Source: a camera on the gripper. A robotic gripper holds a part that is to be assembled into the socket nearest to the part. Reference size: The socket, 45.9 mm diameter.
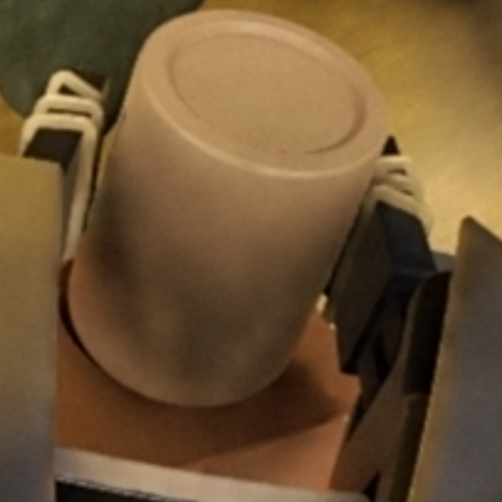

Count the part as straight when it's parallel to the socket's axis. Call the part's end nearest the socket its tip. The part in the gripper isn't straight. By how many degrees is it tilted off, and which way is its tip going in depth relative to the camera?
9.3°, tip away from the camera

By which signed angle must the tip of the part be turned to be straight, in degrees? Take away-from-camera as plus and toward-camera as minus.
-9.3°

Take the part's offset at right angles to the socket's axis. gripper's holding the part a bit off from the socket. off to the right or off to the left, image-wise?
to the right

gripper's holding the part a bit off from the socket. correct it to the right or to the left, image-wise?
to the left

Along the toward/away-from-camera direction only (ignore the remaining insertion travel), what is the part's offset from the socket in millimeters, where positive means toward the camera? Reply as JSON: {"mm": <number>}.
{"mm": 5.1}

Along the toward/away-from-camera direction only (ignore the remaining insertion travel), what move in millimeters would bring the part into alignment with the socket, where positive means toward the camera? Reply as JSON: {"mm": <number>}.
{"mm": -5.1}

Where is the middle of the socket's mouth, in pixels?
(169, 304)

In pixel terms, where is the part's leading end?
(187, 300)

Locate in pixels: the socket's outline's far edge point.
(192, 236)

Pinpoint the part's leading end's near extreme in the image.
(154, 399)

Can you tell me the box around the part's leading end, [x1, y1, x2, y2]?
[68, 211, 299, 406]

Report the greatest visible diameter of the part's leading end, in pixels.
236 px

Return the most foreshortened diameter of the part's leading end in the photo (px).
189 px

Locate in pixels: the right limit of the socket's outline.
(277, 337)

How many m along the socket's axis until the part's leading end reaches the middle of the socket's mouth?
0.0075 m

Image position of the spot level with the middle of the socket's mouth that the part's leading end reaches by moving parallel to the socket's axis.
(178, 326)

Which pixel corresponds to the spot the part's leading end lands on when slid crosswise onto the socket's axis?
(177, 278)
